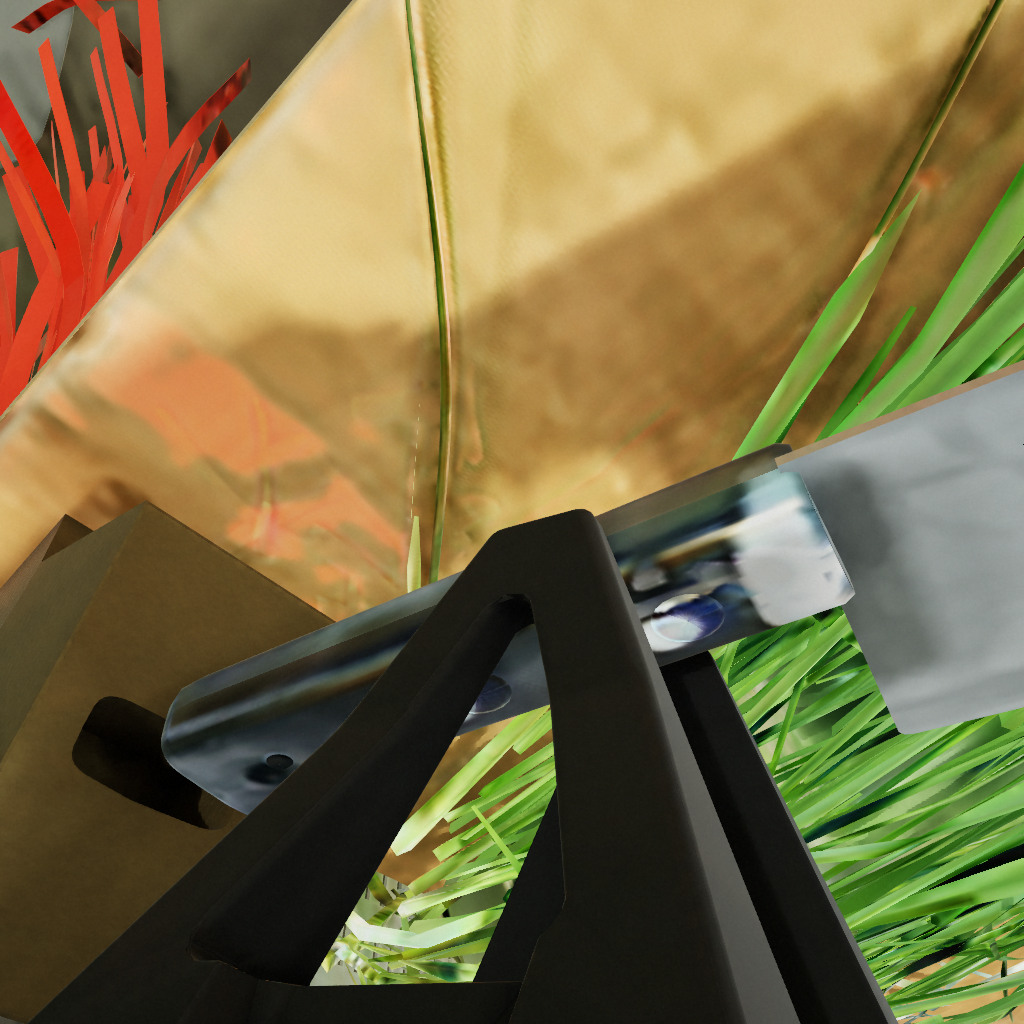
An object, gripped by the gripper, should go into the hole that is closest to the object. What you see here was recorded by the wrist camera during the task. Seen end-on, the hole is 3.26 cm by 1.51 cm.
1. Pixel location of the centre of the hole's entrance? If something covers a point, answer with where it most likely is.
(164, 766)
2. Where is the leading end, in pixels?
(195, 761)
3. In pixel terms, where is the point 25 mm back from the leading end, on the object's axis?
(330, 722)
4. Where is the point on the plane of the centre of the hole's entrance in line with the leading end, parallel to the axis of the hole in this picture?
(135, 773)
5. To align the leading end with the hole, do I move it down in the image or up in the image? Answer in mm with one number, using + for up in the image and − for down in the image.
0
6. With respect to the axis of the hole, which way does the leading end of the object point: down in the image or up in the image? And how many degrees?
4 degrees down
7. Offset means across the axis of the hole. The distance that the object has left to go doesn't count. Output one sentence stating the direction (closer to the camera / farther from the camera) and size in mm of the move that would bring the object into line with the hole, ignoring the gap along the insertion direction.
Move it 5 mm farther from the camera.
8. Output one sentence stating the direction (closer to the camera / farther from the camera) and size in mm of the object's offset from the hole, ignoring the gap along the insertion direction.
The object is 5 mm closer to the camera.
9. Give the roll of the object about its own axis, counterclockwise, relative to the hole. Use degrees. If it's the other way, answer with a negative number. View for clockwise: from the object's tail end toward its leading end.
-1
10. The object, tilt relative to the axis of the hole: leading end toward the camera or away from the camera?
toward
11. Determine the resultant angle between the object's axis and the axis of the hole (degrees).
26
